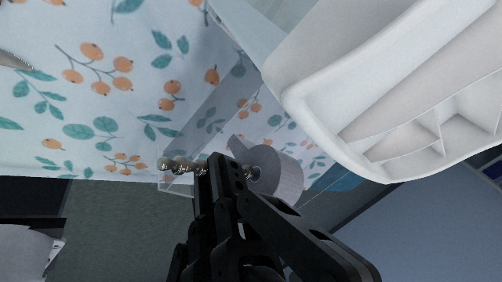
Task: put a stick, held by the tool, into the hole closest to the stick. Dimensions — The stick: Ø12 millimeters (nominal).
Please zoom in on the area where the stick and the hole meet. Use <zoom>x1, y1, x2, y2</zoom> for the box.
<zoom>210, 130, 310, 230</zoom>
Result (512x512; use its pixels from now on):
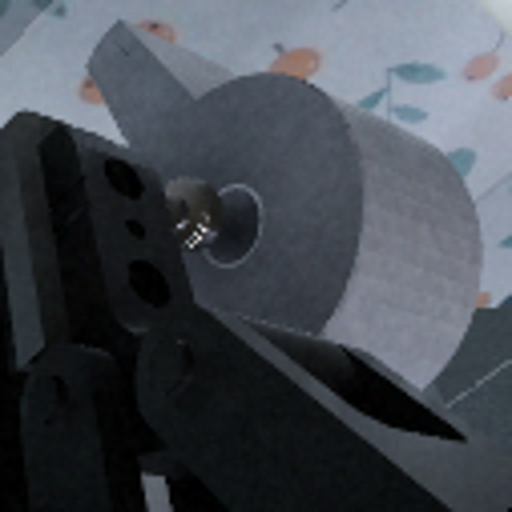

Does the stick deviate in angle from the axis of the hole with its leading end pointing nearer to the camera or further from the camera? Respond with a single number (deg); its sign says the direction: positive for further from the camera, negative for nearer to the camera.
5.3

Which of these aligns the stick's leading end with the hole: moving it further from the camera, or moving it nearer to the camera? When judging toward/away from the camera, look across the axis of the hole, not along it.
nearer

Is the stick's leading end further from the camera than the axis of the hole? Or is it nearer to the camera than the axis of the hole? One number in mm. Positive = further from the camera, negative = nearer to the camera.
4.2

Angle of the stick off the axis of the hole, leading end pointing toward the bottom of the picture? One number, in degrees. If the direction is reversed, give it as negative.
-7.9

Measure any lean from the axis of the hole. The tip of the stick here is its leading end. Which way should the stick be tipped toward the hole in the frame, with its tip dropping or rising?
dropping
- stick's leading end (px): (200, 216)
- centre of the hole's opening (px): (231, 225)
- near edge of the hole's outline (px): (257, 234)
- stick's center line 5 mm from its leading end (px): (180, 214)
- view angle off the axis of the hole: 44.7°
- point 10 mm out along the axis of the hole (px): (188, 212)
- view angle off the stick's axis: 41.7°
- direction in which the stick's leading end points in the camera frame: [0.66, 0.18, 0.73]
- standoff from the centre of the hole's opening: 3.2 mm
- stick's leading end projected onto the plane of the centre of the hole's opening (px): (213, 220)
